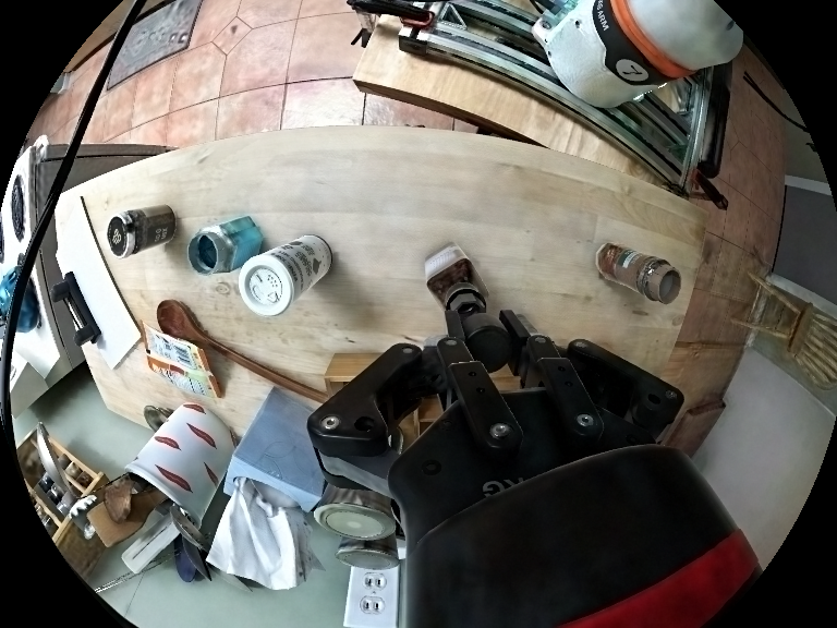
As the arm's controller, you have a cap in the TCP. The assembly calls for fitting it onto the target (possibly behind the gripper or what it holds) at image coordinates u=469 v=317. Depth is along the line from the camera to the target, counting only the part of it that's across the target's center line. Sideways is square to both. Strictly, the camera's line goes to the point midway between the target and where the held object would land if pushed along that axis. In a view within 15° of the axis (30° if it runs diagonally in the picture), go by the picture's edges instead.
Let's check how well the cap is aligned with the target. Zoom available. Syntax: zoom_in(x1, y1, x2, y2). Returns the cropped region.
zoom_in(420, 280, 530, 390)
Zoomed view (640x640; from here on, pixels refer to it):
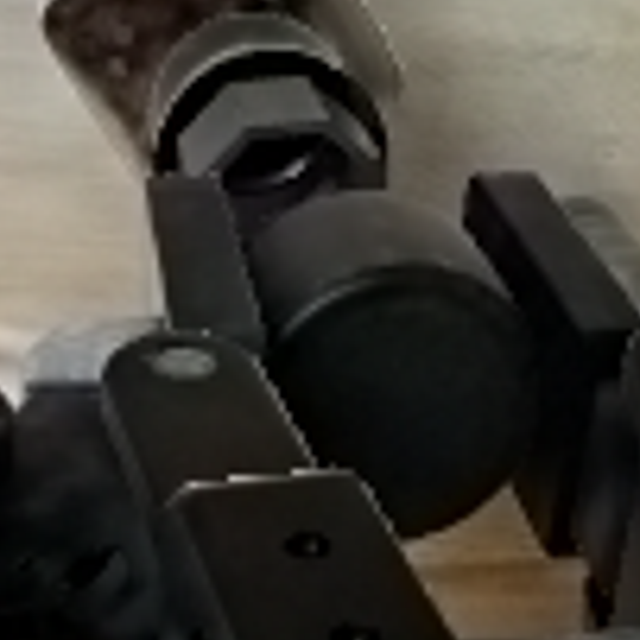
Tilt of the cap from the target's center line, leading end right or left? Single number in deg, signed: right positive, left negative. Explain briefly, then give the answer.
Leading end at (356,321)
10 mm back along its center line: (377,371)
If it were straight, that would be at (378,371)
The difference has a component of 0.1 px left
At about 11.24 px/mm, that's 0.1 / 11.24 = 0.0 mm
Its rear end leans asin(0.0 / 10) = 0° that way
Answer: 0
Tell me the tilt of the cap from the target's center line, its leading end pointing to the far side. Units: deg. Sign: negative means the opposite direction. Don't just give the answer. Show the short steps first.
Leading end at (356,321)
10 mm back along its center line: (377,371)
If it were straight, that would be at (378,371)
The difference has a component of 0.7 px to the near side
At about 9.64 px/mm, that's 0.7 / 9.64 = 0.1 mm
Its rear end leans asin(0.1 / 10) = 1° that way, so its leading end points to the far side
Answer: 1
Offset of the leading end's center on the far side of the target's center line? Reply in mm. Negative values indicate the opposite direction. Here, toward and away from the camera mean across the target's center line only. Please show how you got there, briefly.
Leading end at (356,321), target at (291,216)
Gap along the axis ≈ 19.7 mm
Pushed straight on, it lands at (319,237)
Its miss has a component of 30.3 px to the far side
Scale that way ≈ 8.7 px/mm
Offset = 30.3 / 8.7 = 3.5 mm
Answer: 3.5
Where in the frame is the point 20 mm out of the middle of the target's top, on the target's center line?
(326,300)
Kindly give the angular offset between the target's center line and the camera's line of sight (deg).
25°
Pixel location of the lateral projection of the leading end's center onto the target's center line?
(325,299)
